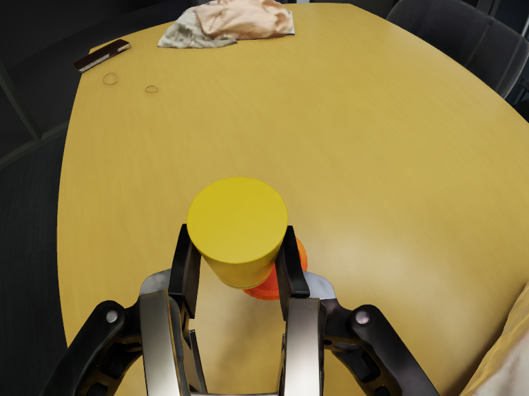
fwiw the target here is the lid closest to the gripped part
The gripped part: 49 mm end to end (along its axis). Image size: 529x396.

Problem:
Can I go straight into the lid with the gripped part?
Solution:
Not yet. Shift the gripped part 15.8 mm right and 5.0 mm farther from the camera. Then guide it straight in.
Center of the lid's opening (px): (269, 259)
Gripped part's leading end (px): (242, 260)
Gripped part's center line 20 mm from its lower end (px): (240, 245)
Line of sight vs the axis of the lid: 21 deg
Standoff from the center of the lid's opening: 13.7 mm
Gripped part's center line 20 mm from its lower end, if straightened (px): (240, 246)
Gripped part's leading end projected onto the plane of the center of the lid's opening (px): (244, 268)
